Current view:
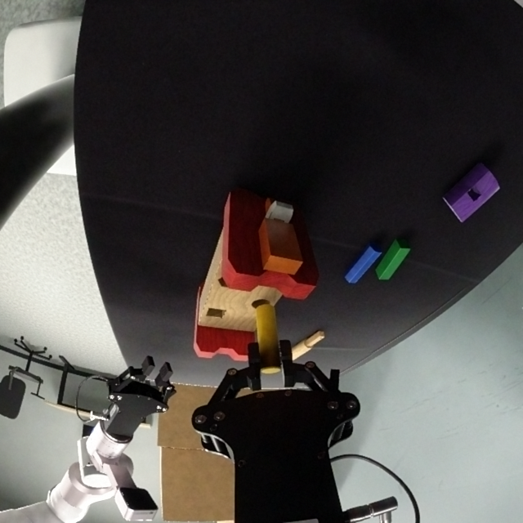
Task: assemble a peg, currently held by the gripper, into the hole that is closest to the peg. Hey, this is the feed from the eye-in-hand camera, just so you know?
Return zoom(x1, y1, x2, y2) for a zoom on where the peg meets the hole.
zoom(210, 270, 320, 380)
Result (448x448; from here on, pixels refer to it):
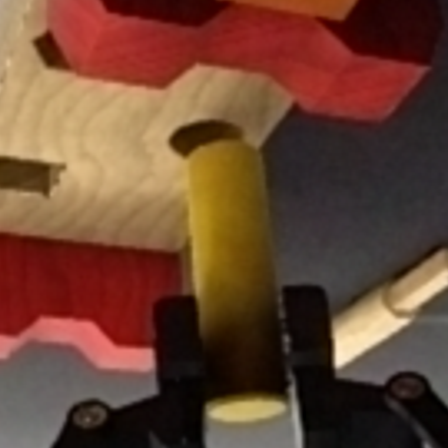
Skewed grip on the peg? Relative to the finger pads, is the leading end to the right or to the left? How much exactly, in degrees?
0 degrees
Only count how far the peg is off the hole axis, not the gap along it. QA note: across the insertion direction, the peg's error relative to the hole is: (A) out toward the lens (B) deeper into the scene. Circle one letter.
A
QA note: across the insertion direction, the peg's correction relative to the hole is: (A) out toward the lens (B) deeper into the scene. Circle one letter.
B
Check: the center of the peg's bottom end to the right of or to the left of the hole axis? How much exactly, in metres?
Right, 0.0032 m
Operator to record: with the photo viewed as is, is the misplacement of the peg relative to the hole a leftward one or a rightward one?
Rightward
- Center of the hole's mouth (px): [206, 141]
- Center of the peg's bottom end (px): [223, 156]
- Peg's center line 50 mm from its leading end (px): [245, 390]
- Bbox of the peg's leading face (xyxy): [185, 137, 261, 174]
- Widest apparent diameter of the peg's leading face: 76 px
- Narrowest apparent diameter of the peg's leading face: 37 px
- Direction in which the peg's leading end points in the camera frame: [-0.07, -0.76, 0.64]
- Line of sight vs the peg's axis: 61 degrees
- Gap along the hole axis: 0.0060 m
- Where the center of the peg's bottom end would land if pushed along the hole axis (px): [221, 131]
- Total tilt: 1 degree
